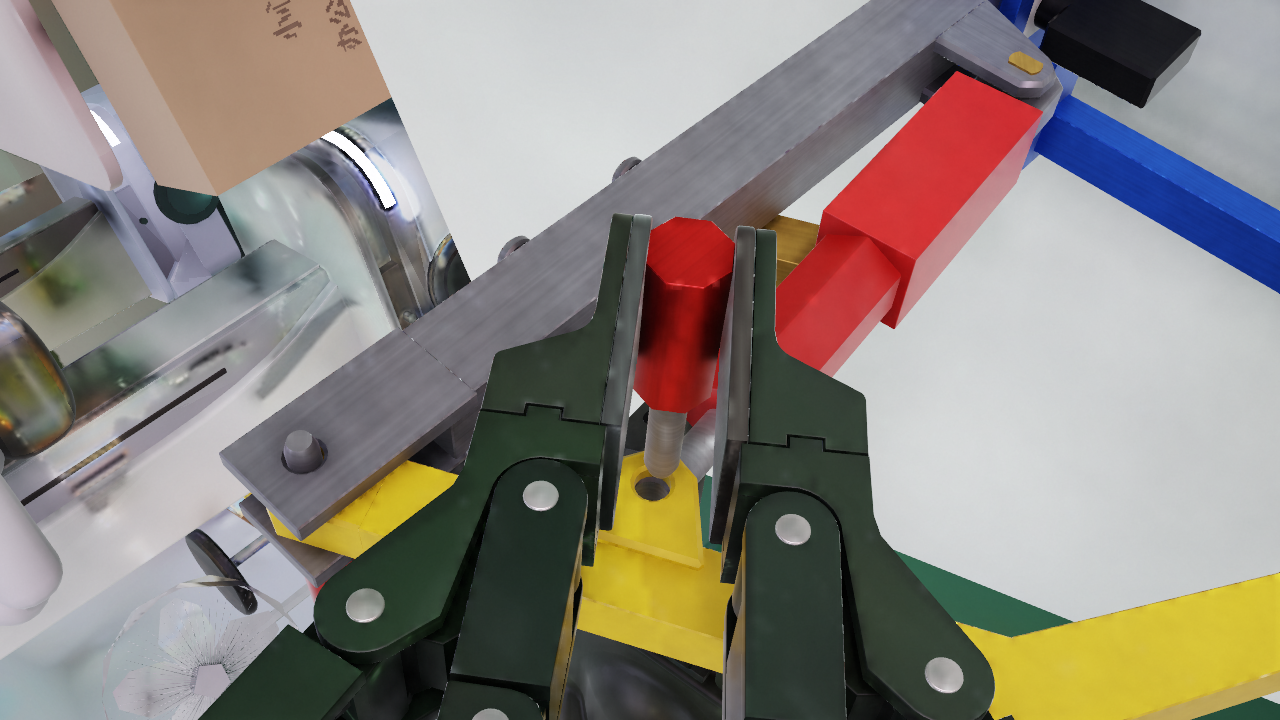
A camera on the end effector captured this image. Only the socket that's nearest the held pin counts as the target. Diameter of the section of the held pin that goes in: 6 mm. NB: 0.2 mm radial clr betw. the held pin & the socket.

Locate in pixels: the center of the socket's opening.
(652, 483)

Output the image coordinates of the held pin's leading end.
(660, 467)

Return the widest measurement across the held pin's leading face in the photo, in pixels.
32 px

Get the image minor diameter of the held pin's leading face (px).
27 px

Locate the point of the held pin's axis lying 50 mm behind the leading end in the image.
(685, 279)

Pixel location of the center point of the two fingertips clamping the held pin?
(688, 265)

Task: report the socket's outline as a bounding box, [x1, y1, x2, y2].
[634, 468, 671, 499]

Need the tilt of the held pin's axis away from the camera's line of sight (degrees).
31°

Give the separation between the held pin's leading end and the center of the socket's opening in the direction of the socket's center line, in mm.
8.0 mm

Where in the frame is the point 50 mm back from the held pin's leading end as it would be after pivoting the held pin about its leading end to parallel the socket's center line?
(687, 261)

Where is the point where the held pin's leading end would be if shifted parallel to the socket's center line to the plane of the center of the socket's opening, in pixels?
(657, 493)

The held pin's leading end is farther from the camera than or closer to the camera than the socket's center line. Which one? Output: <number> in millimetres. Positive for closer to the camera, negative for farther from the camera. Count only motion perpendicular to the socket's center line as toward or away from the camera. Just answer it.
2.0

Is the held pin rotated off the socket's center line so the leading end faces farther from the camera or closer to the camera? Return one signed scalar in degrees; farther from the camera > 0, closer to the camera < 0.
4

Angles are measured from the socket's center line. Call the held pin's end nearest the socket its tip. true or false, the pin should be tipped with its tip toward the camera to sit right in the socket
true
